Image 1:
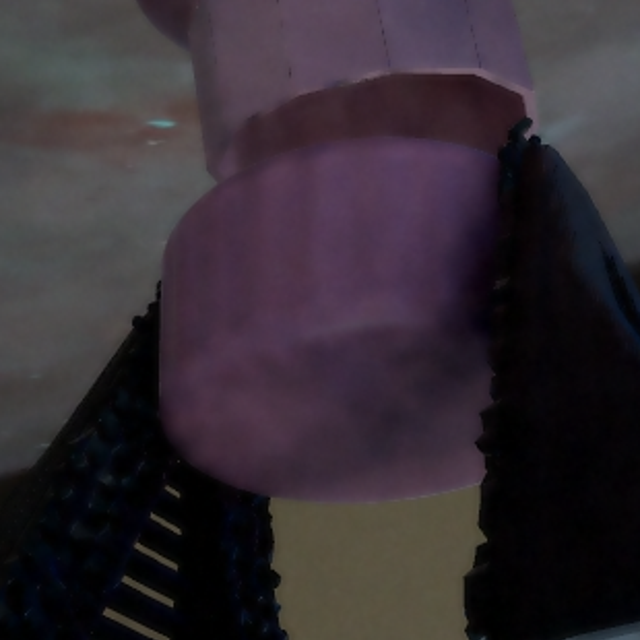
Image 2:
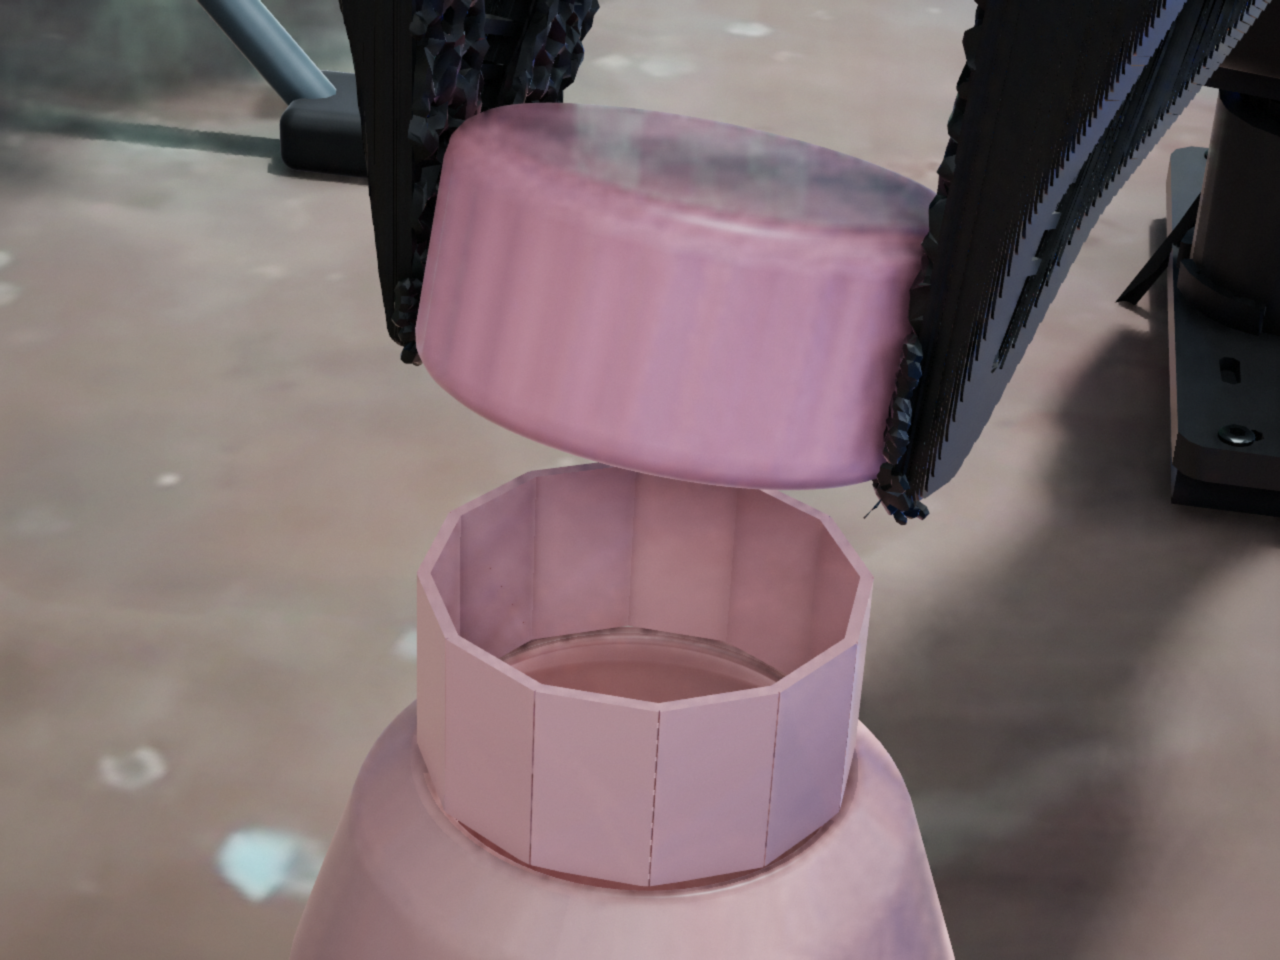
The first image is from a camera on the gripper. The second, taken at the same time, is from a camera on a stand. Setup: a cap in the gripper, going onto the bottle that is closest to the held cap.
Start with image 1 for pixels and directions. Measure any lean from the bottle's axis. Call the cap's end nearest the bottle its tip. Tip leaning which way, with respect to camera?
Away from the camera.

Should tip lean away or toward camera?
toward

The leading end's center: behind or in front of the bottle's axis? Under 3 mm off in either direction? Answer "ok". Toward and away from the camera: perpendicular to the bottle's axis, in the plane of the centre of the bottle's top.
in front

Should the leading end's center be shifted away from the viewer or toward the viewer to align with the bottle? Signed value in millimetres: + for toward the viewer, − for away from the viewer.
-5.3

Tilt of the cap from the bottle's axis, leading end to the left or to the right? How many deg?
4° right

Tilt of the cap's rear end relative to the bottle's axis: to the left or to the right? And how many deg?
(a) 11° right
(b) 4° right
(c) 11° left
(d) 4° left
d

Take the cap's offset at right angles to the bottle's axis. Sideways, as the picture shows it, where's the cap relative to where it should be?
Too far left

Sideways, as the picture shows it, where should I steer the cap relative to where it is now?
Further right
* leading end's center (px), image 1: (365, 253)
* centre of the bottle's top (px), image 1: (375, 149)
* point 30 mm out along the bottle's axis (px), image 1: (413, 351)
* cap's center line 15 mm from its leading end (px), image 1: (374, 352)
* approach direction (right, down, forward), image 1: [-0.17, -0.93, 0.31]
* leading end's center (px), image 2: (667, 404)
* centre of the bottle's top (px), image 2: (646, 574)
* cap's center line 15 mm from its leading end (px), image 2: (695, 265)
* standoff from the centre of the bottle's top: 16.9 mm
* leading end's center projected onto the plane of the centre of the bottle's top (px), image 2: (659, 541)
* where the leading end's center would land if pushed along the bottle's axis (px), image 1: (344, 139)

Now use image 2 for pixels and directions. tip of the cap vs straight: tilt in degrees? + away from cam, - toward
-13°

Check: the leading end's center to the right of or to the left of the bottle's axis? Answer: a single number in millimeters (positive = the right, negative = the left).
1.2

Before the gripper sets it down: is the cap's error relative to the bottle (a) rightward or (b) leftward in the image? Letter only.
a
